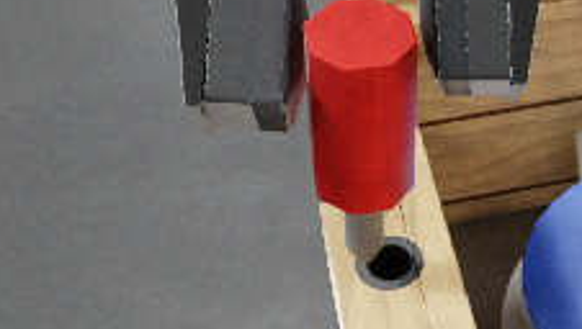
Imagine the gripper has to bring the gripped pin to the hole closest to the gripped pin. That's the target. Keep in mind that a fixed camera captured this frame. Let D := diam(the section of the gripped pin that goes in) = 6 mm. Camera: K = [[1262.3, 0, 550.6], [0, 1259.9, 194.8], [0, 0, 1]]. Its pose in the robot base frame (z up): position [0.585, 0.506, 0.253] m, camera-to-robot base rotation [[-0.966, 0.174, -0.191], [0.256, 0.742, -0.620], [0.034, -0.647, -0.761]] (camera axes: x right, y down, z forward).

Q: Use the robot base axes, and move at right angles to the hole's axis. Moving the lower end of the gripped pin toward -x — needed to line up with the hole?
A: Yes
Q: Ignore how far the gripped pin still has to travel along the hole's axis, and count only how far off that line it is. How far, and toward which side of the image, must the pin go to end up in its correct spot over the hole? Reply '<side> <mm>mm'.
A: right 3.7mm
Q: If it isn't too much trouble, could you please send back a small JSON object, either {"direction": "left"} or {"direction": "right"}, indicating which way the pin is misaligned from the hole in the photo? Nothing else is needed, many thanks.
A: {"direction": "left"}
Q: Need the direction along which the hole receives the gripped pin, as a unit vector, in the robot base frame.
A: [0.00, 0.00, -1.00]
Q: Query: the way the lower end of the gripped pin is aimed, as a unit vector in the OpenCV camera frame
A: [-0.10, 0.67, 0.74]
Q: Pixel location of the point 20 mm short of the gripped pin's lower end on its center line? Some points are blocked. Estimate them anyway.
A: (363,169)
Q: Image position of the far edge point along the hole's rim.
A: (387,244)
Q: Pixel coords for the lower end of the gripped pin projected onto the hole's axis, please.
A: (388,250)
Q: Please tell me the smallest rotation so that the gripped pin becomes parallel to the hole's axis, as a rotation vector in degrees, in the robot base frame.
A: [-1, 4, 0]
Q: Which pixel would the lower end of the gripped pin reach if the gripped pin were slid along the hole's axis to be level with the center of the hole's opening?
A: (366,268)
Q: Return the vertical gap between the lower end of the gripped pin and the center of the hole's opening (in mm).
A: 3.1
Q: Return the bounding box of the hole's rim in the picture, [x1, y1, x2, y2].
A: [366, 244, 412, 281]
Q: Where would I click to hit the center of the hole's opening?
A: (389,262)
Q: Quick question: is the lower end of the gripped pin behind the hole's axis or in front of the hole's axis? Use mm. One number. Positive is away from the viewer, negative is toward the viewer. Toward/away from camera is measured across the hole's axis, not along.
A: -0.6
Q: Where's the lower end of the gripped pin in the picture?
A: (365,256)
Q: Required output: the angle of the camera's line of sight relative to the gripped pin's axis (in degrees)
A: 39
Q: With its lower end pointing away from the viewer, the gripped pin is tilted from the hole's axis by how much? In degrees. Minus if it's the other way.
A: -1
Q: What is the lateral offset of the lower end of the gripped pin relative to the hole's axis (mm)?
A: 3.7
